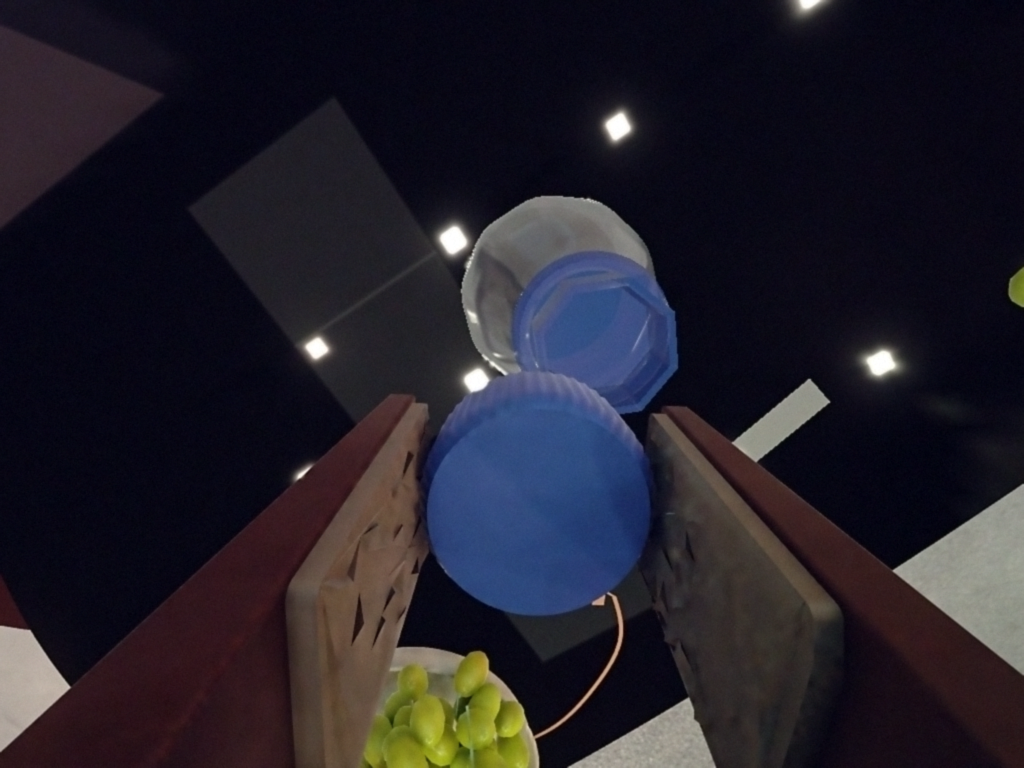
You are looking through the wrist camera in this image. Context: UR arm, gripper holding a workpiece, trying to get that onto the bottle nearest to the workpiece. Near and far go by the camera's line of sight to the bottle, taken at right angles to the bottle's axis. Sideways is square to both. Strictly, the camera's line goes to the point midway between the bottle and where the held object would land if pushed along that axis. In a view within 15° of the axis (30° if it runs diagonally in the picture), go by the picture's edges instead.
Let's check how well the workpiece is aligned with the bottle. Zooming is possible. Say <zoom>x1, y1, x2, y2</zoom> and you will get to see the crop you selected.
<zoom>320, 250, 780, 710</zoom>
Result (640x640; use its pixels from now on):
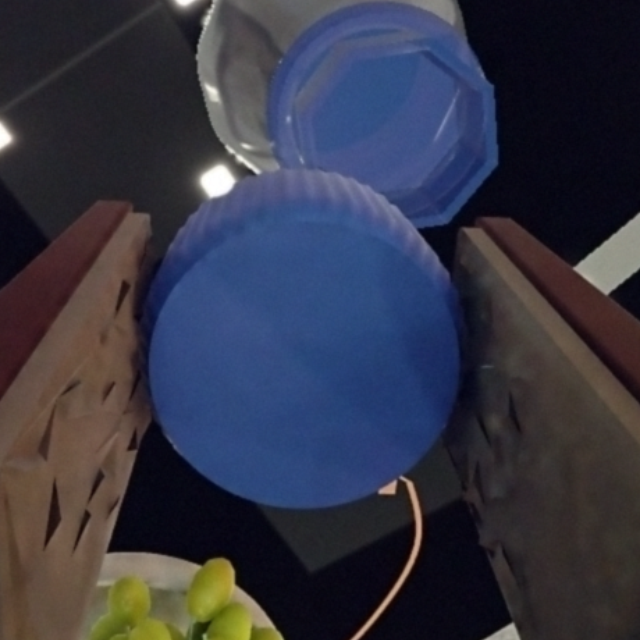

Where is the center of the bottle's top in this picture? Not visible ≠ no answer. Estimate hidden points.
(400, 140)

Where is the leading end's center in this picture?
(296, 302)

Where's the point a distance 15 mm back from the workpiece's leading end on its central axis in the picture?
(303, 366)

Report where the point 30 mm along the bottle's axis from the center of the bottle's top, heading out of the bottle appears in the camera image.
(478, 224)

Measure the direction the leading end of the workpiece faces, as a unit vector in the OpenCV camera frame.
[0.00, -0.20, 0.98]

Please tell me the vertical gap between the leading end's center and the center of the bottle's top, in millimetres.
11.9 mm

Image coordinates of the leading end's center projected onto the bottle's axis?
(423, 165)

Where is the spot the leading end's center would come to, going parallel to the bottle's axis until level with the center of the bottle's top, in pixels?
(291, 260)

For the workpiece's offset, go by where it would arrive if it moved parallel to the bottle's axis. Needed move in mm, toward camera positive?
9.4 mm

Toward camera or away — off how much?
9.4 mm away from the camera.

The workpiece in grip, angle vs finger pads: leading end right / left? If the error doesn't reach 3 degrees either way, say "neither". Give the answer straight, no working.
neither

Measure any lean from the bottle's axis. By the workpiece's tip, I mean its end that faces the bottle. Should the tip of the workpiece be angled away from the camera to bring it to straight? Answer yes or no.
no

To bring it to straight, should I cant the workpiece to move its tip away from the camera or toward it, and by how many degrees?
Tip toward the camera, 5°
